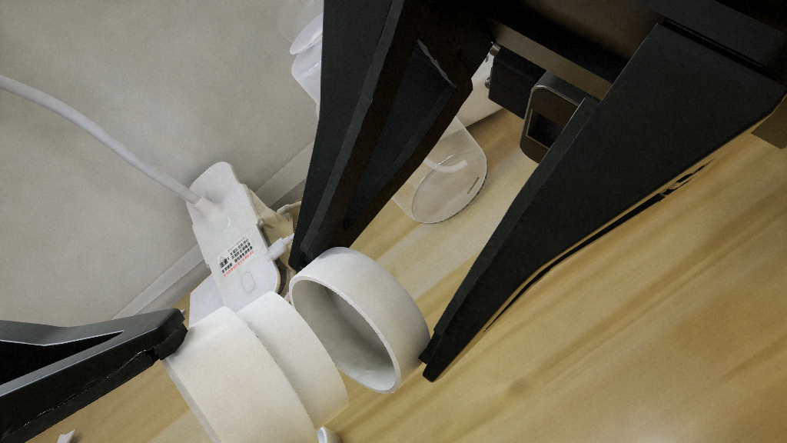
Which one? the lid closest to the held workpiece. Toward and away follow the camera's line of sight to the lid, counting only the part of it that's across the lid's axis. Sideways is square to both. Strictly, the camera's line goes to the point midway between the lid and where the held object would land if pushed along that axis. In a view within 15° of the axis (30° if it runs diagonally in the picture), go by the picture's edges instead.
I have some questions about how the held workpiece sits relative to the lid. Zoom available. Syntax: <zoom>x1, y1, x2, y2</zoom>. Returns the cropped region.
<zoom>150, 143, 450, 443</zoom>
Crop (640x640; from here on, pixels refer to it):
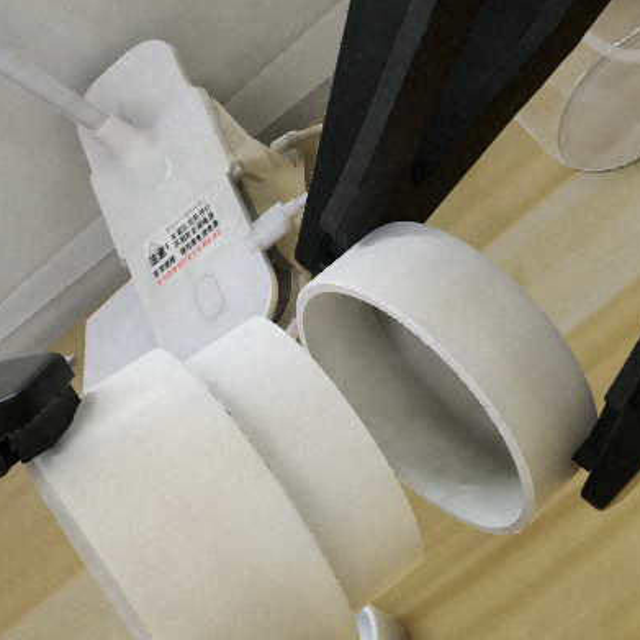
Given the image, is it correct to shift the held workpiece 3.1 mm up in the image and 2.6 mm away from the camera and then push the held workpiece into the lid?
Not yet. That move goes the wrong way. Tilt the held workpiece's rear end 7° down in the image and 6° toward the camera, pivoting on its leading end. Shift the held workpiece 3.1 mm down in the image and 2.6 mm away from the camera. Then guide it straight in.
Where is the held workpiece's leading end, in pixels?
(332, 441)
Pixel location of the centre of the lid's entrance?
(408, 412)
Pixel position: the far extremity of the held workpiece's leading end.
(313, 463)
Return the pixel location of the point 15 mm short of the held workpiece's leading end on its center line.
(200, 536)
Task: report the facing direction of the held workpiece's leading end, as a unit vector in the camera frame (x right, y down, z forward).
[0.75, -0.49, 0.43]
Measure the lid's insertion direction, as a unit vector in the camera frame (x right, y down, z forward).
[0.64, -0.55, 0.53]
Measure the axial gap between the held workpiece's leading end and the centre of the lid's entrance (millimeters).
8.8
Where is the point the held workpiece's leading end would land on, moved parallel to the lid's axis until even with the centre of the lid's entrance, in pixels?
(394, 383)
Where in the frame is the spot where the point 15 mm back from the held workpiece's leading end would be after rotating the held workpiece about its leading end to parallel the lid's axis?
(215, 550)
